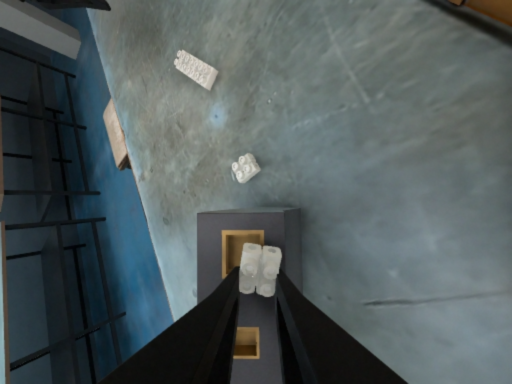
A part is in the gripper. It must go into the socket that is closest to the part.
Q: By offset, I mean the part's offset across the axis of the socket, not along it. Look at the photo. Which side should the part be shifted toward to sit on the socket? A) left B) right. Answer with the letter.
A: A

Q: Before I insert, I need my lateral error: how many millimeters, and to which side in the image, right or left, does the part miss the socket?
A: 10.4 mm, right

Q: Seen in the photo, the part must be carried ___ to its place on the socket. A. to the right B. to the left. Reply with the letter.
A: B

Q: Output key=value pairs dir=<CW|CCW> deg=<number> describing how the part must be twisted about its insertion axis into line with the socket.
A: dir=CCW deg=10

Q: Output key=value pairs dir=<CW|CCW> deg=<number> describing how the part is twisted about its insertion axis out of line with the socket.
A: dir=CW deg=10

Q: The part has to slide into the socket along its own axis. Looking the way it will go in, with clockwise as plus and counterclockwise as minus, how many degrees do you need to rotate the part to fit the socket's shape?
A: -10°

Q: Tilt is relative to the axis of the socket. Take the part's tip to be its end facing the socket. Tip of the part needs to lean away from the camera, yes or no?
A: Yes

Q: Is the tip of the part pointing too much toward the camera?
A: Yes

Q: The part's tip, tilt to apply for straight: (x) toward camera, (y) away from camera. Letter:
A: y
